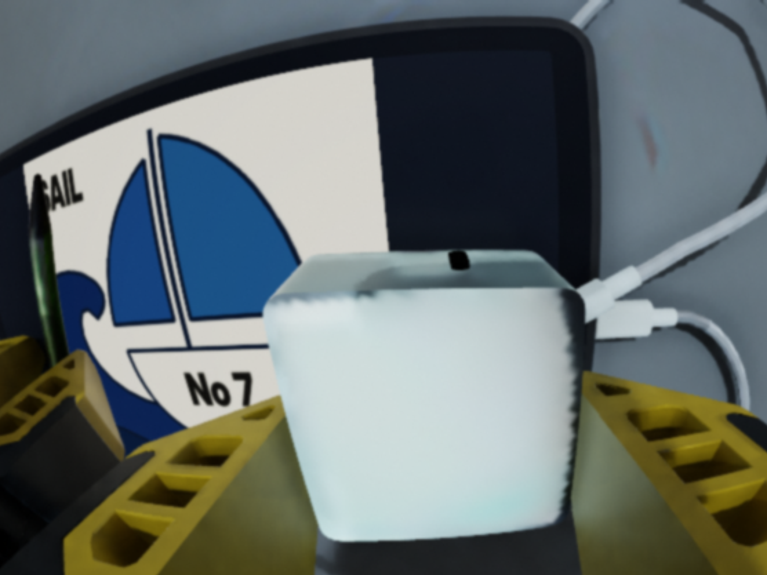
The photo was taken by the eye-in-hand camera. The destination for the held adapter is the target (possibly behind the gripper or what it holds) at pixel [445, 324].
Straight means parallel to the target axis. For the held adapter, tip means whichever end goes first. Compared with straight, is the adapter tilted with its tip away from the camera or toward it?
It's tilted with its tip toward the camera.
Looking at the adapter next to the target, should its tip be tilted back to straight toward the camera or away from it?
Its tip should be tilted back away from the camera.
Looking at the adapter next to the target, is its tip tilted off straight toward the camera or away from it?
Its tip is tilted off toward the camera.
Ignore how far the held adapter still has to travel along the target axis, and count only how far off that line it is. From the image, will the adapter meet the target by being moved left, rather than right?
No
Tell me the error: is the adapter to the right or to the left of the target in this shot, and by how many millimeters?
To the left, 3 millimeters
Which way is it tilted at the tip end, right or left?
left
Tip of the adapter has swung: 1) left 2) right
1
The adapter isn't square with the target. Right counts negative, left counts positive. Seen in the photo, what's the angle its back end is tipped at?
-3°
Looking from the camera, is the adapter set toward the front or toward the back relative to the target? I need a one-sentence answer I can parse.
It is set toward the back.
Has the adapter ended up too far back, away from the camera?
Yes
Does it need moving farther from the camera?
No.
